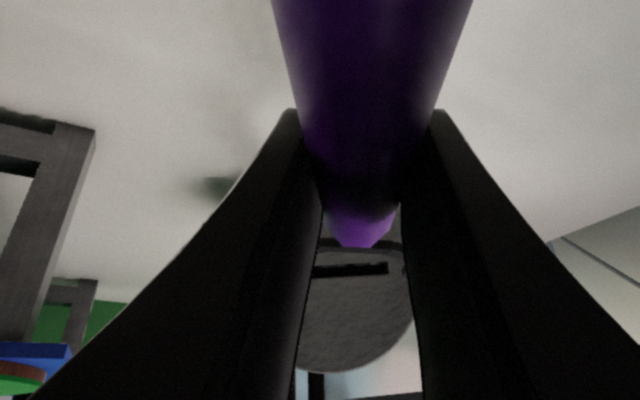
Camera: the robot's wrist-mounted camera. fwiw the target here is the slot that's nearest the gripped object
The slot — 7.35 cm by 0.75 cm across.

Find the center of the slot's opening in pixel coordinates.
x=326, y=271
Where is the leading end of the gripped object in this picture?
x=354, y=273
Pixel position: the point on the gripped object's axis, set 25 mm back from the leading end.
x=354, y=265
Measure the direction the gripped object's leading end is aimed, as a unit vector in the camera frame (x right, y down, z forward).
[0.08, 0.34, 0.94]
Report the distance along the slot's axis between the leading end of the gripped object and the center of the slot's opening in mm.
Unclear when looking along the axis: about 0 to 13 mm. A look from the side would help.
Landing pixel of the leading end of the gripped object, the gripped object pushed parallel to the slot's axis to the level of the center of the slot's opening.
x=354, y=273
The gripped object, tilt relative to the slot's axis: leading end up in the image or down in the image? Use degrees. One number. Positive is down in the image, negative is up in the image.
+4
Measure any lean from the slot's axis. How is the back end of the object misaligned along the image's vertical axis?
Tilted up
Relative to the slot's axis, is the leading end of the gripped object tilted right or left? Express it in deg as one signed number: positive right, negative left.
0
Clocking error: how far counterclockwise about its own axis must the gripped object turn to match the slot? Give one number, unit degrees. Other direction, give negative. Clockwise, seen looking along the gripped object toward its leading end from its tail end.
+6
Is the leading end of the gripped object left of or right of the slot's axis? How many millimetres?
16.3 mm right
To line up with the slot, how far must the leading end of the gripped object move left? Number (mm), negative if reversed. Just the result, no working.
+16.3
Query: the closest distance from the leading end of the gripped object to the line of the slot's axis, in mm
16.4
